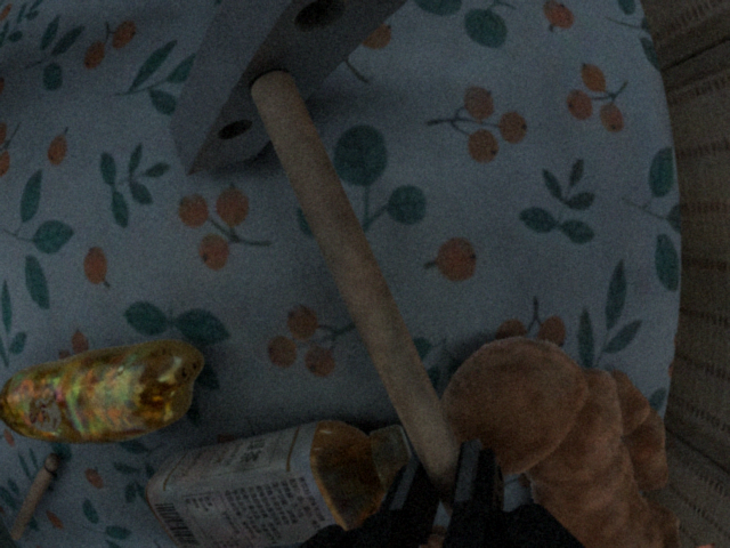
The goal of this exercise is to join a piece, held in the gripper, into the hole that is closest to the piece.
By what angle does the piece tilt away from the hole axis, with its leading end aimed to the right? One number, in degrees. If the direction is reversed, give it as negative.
-1

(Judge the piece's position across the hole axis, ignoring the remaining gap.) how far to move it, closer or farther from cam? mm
farther, 4.9 mm

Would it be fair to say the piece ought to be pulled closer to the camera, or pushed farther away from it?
pushed

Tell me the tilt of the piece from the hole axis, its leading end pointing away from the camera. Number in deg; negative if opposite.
1

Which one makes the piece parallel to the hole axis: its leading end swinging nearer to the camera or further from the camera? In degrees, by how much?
1° nearer
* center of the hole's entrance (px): (268, 81)
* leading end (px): (267, 78)
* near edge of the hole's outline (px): (264, 71)
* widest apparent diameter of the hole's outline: 46 px
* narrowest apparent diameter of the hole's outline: 20 px
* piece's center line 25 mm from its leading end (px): (292, 132)
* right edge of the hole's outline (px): (289, 72)
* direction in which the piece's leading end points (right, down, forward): [-0.42, -0.91, -0.07]
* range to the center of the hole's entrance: 15.4 cm
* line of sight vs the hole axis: 63°
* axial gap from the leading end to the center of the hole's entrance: 1.1 mm
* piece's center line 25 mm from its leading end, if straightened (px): (292, 133)
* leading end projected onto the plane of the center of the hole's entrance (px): (266, 75)
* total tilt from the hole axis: 1°
